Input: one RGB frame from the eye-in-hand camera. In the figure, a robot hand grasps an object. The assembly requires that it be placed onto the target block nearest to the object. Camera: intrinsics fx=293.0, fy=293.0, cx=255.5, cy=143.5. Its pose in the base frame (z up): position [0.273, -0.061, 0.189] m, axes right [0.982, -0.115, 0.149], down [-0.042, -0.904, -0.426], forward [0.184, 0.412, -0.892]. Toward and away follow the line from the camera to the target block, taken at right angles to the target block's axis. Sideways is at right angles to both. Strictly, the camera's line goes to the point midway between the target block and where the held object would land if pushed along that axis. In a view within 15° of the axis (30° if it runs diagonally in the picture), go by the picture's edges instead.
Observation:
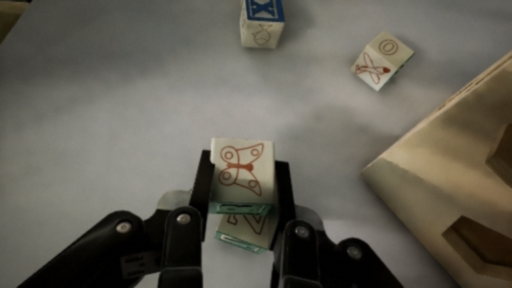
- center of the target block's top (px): (251, 212)
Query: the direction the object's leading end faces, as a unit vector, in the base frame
[0.01, 0.03, -1.00]
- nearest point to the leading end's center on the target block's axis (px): (252, 210)
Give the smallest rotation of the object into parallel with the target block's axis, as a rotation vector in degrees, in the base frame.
[-2, 0, 0]
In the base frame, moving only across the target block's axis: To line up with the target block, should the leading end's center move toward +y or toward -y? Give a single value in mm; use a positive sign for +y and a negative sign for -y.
-13
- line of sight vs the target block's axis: 14°
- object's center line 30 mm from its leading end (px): (243, 169)
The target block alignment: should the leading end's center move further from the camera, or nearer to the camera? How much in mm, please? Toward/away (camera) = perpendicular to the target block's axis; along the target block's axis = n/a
nearer, 8 mm
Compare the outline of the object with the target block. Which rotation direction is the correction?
Clockwise
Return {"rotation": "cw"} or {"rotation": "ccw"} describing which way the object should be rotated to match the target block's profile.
{"rotation": "cw"}
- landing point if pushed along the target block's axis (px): (236, 189)
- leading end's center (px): (237, 186)
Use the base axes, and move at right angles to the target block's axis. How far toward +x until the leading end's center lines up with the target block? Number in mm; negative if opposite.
7
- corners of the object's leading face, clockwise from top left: (211, 158), (264, 161), (265, 216), (207, 214)
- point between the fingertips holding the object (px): (243, 171)
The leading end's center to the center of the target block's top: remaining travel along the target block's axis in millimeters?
Unclear when looking along the axis: roughly 0 to 9 mm. A side view would help.
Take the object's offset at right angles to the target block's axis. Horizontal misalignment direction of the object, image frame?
left
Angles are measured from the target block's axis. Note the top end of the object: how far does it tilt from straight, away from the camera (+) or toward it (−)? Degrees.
-2°
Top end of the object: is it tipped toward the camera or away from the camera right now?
toward
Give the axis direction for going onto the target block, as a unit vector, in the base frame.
[0.00, 0.00, -1.00]
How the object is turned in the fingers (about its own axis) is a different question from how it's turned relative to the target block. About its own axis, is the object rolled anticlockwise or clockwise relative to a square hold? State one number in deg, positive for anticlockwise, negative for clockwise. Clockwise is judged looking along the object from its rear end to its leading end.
5
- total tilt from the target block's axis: 2°
